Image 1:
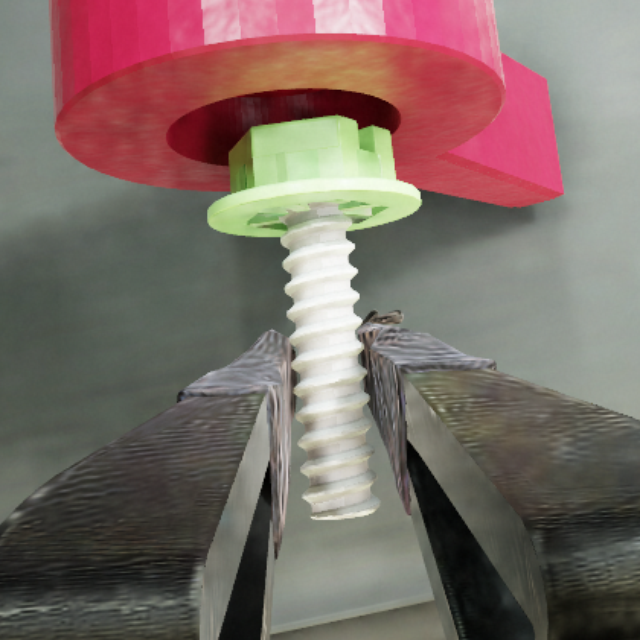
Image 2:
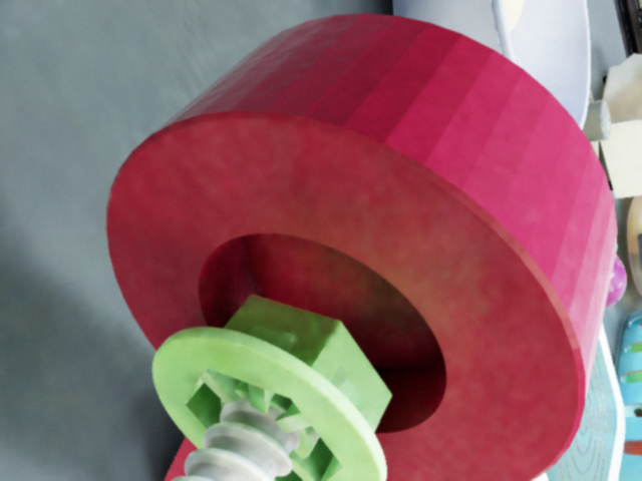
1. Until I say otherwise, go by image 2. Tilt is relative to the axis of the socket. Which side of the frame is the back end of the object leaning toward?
Left

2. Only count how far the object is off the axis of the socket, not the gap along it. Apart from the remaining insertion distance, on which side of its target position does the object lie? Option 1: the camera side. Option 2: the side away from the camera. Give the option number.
2
